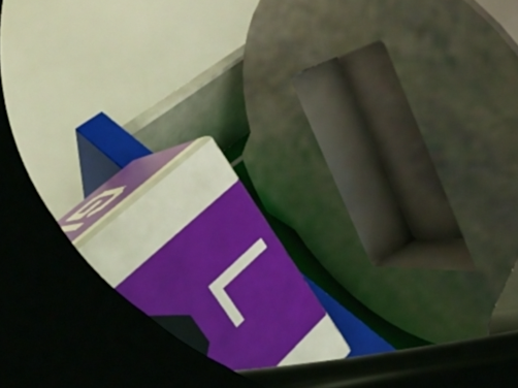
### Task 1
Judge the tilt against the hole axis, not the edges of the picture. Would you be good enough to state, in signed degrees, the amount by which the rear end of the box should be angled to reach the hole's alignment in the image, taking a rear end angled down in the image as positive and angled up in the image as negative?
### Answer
-11°
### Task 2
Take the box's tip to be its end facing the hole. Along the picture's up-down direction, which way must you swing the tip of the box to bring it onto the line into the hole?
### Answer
Downward
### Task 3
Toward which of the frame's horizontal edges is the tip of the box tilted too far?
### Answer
Toward the top edge
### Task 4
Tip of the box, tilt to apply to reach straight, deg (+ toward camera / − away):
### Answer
2°
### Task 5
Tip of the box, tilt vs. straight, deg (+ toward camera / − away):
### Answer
-2°
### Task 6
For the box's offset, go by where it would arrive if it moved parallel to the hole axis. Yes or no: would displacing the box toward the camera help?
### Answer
No
